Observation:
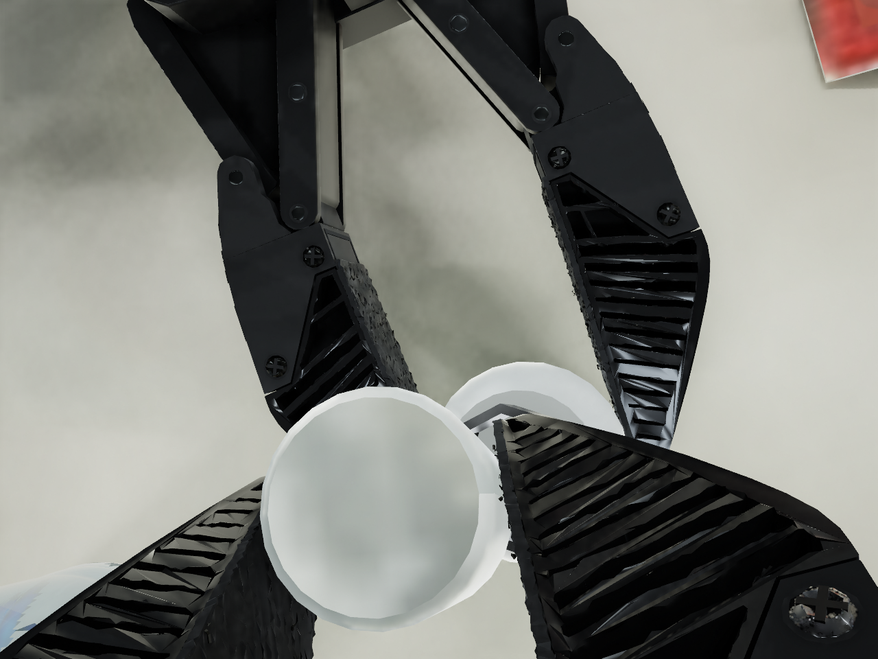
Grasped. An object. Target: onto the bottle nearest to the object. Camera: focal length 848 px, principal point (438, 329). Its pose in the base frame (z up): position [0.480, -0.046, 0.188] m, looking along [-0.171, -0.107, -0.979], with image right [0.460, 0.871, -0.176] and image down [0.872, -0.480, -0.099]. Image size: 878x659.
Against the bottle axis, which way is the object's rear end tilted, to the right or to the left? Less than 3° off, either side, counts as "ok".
ok

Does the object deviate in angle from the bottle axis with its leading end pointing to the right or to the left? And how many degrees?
1° left

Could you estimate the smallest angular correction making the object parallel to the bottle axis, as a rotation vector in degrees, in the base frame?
[4, 7, 0]

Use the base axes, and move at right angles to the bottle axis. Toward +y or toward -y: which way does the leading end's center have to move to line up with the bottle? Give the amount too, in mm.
12.5 mm +y
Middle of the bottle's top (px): (506, 476)
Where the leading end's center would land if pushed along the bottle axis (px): (428, 505)

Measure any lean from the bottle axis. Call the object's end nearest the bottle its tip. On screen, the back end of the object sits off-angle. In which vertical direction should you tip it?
Down

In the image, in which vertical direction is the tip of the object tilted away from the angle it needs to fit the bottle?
Down

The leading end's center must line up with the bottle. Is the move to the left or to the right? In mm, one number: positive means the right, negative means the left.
11.8

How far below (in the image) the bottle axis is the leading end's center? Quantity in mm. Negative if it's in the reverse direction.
4.4

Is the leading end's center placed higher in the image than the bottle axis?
No
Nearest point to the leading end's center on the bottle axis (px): (500, 481)

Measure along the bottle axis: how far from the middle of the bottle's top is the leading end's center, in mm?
Can't tell exactly from nearly end-on: about 0 to 14 mm. A look from the side would settle it.
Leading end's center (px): (416, 512)
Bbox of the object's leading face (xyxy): [323, 416, 512, 613]

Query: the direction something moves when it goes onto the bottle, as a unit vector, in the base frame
[0.00, 0.00, -1.00]
